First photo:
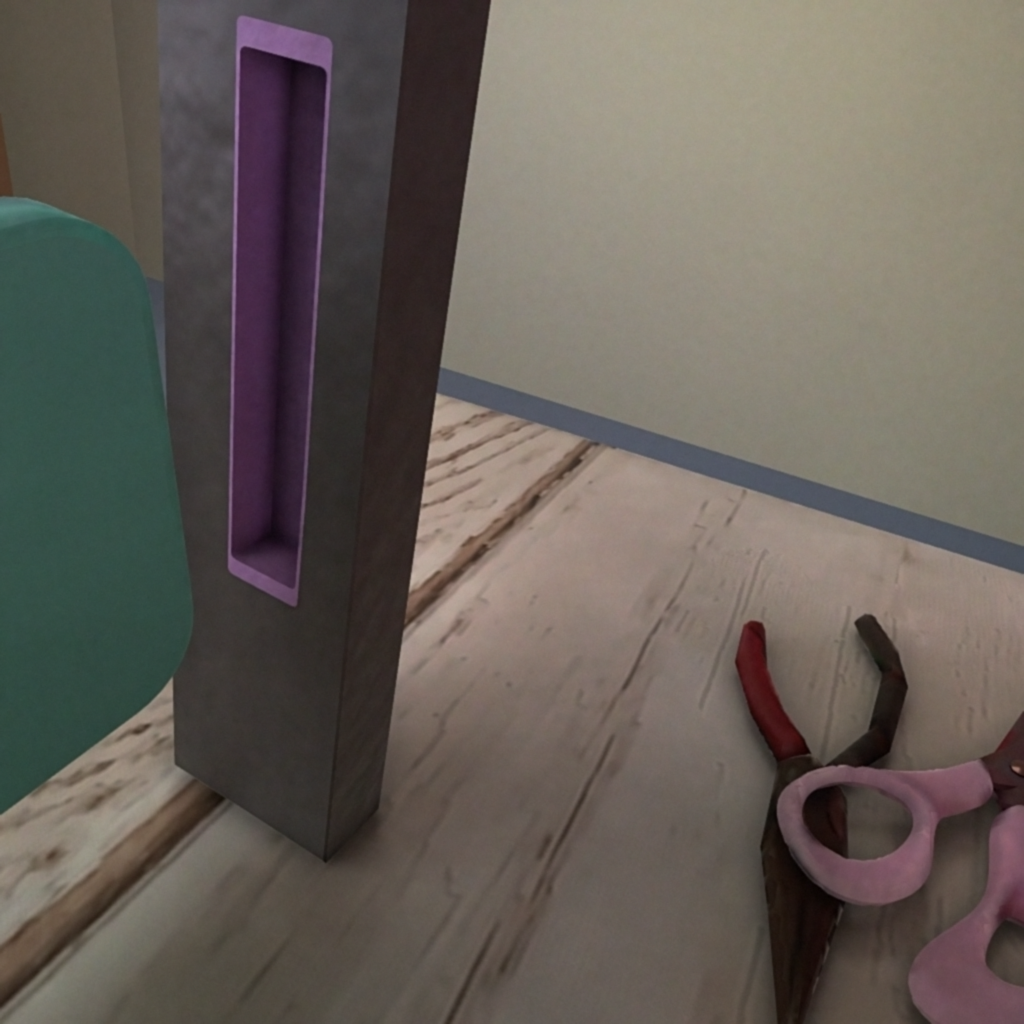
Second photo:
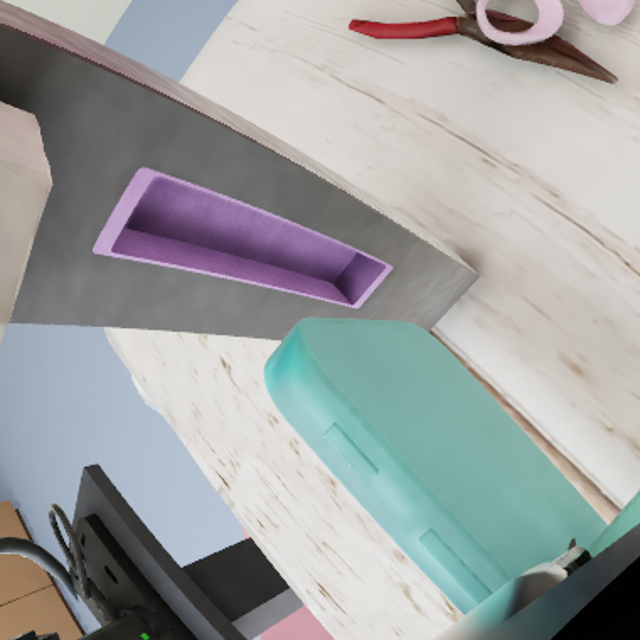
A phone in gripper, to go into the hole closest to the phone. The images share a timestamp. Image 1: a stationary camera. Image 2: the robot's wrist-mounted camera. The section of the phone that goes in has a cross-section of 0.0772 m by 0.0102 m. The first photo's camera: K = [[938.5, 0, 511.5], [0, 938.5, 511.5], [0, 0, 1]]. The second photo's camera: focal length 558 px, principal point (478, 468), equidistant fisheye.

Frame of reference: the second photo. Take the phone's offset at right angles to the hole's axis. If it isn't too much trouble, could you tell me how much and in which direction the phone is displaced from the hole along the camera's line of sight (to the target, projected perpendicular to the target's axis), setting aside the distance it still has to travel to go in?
13 mm away from the camera
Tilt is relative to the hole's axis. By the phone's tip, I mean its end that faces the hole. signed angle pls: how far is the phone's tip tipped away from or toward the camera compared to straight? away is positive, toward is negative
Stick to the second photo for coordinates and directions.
-7°
